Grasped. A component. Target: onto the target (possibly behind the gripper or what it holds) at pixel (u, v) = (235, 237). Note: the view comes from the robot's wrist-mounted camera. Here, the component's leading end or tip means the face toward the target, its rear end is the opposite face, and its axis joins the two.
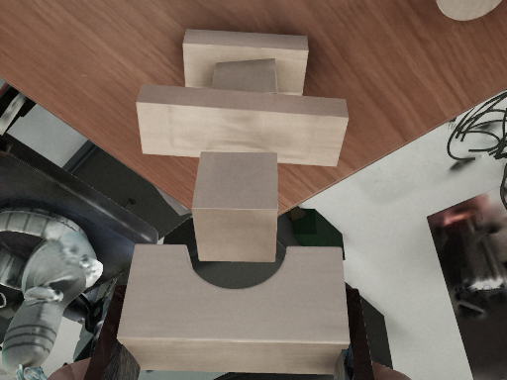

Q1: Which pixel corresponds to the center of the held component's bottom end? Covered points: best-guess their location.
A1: (239, 266)
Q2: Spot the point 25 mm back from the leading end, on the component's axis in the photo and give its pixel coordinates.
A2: (235, 345)
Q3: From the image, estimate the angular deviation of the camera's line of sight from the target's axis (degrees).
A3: 51 degrees
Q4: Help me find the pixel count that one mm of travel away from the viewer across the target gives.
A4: 1.8
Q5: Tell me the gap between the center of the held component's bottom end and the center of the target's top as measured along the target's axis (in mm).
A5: 18.3 mm
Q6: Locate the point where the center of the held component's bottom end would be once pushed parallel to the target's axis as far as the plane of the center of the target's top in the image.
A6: (242, 223)
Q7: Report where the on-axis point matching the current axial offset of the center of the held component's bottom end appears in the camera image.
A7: (232, 281)
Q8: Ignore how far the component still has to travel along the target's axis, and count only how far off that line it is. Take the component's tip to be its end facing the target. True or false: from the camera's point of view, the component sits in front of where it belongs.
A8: True
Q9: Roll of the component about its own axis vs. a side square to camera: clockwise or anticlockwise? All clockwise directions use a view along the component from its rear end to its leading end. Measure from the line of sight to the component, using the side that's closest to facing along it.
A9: Anticlockwise
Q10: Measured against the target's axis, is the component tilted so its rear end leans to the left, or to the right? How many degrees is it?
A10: 0 degrees
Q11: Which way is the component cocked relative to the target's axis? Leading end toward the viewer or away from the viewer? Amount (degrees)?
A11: Toward, 9 degrees
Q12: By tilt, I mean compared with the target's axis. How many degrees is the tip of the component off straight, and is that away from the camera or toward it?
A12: 9°, toward the camera
